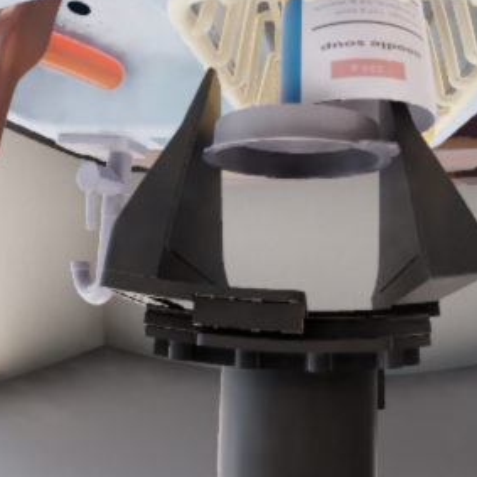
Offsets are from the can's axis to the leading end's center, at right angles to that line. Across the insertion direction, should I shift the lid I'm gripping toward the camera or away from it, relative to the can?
I should shift it away from the camera.

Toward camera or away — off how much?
9 mm toward the camera.

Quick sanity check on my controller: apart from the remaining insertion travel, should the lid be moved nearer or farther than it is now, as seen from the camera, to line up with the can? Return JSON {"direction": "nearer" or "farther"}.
{"direction": "farther"}

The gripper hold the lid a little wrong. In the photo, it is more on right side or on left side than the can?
Left side
